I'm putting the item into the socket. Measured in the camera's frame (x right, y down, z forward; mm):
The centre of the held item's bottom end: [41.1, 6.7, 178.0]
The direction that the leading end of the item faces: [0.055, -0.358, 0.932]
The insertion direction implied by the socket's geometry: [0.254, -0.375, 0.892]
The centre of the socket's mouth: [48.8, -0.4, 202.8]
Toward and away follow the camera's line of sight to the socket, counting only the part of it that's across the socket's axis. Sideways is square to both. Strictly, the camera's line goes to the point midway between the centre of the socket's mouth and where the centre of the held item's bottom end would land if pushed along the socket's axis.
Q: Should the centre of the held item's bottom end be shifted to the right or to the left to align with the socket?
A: Right
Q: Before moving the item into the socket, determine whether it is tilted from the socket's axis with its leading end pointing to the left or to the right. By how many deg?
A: 12° left
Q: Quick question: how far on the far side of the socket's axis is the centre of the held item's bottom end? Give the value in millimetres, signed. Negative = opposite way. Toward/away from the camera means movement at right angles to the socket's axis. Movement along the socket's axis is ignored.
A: -3.1
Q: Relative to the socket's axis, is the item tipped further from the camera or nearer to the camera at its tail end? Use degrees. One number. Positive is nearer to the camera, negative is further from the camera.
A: 2
